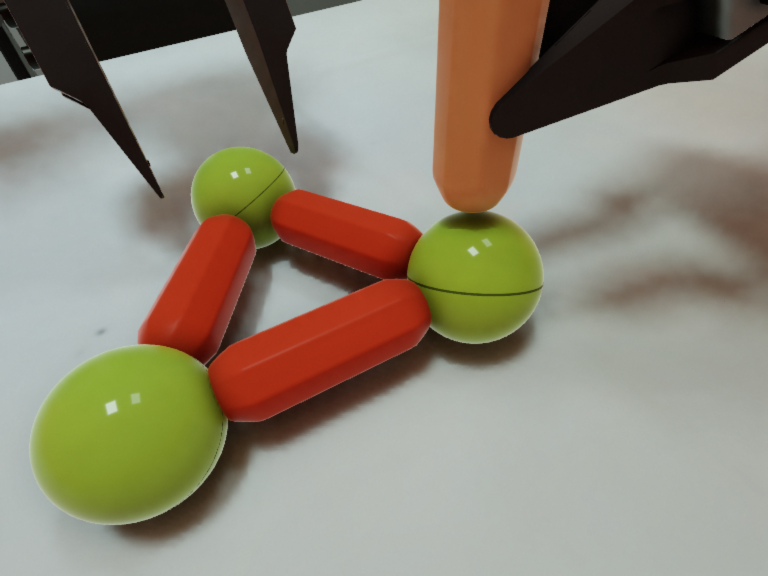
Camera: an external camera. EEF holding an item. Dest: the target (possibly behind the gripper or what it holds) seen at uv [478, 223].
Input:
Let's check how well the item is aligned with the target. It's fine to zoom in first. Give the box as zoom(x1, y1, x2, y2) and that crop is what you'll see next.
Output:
zoom(330, 0, 650, 320)
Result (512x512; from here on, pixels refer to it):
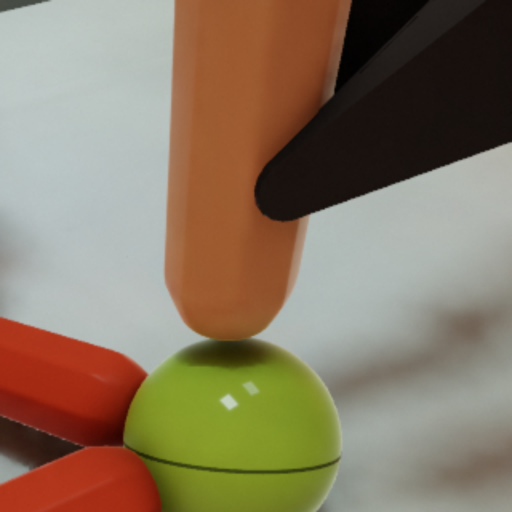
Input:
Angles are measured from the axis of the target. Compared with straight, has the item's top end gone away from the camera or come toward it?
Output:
Away
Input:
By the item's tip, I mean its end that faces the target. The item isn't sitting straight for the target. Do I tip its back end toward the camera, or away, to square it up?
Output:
Toward
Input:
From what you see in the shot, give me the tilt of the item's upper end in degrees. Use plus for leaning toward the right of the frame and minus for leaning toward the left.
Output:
2°
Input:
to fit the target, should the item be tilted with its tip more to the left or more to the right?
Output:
right
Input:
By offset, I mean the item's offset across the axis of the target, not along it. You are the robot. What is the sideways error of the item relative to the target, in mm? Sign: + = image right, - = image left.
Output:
-2.4 mm
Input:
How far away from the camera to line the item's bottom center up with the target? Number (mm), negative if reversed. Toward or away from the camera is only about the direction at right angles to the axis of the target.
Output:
-6.0
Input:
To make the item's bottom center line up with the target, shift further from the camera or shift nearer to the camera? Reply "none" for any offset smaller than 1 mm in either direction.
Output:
Nearer
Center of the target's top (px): (237, 358)
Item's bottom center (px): (225, 318)
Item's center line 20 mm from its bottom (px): (240, 184)
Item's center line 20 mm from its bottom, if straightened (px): (235, 186)
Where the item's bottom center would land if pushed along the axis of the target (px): (223, 333)
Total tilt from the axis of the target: 2°
